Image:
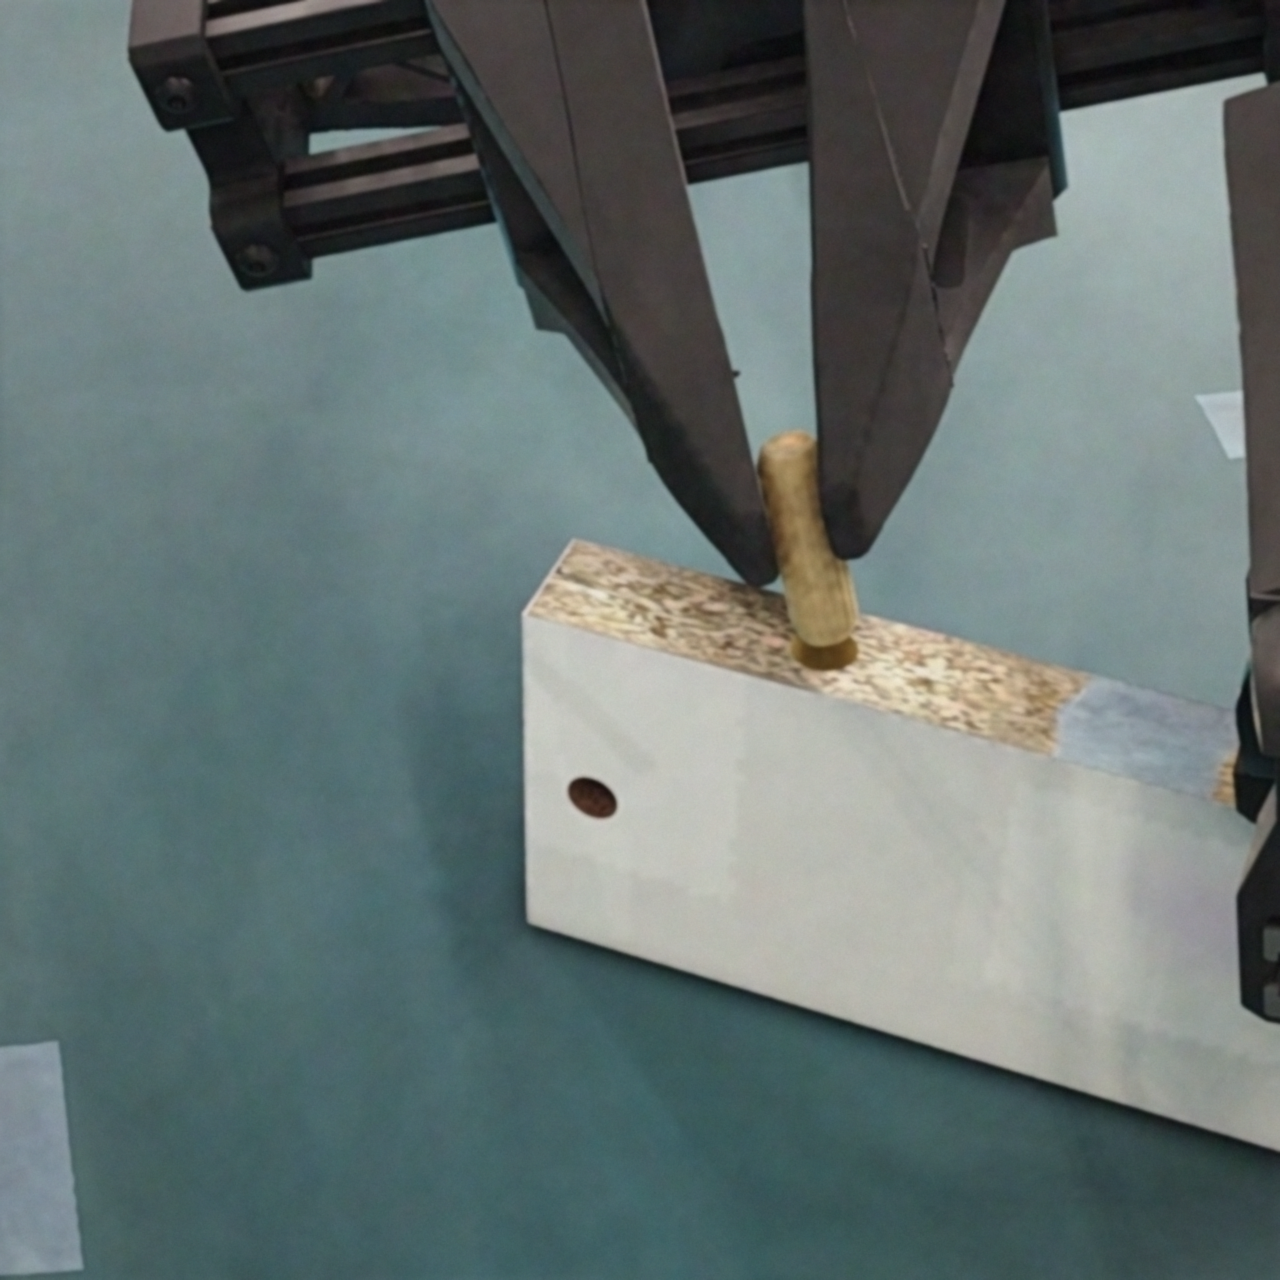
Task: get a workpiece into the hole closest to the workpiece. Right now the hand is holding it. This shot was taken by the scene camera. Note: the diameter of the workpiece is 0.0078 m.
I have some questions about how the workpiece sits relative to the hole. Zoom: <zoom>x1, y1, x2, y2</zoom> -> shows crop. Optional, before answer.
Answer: <zoom>600, 310, 1030, 740</zoom>
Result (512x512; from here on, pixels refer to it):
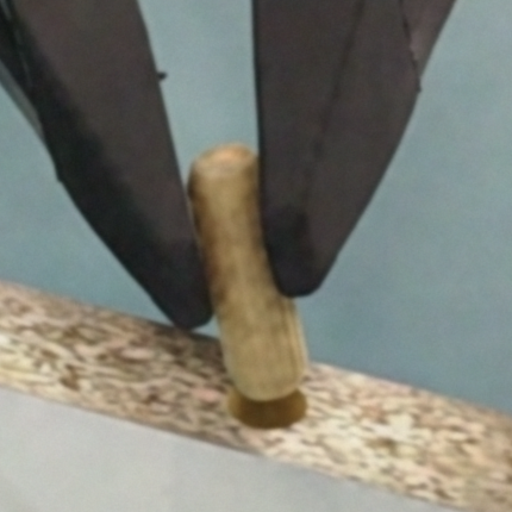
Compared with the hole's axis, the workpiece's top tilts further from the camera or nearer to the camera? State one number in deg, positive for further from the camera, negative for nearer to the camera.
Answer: 9
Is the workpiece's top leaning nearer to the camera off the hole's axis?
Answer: no
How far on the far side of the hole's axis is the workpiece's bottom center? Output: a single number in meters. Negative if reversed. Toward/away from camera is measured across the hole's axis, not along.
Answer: -0.002
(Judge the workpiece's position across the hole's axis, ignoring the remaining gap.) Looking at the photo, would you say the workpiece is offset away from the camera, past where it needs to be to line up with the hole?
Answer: No
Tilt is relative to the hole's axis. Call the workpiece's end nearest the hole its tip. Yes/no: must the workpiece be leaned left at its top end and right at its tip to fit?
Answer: no
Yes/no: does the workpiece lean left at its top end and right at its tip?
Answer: yes
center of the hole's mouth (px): (267, 404)
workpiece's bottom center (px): (271, 384)
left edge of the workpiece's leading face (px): (235, 388)
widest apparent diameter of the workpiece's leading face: 75 px
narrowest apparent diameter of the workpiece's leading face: 38 px
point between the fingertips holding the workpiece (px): (227, 205)
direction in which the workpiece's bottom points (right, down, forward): [0.22, 0.84, 0.50]
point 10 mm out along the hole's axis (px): (274, 326)
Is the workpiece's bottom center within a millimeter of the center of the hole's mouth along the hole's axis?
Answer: no
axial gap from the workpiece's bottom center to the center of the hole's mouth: 0.004 m
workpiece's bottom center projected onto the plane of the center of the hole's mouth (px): (268, 416)
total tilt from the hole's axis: 18°
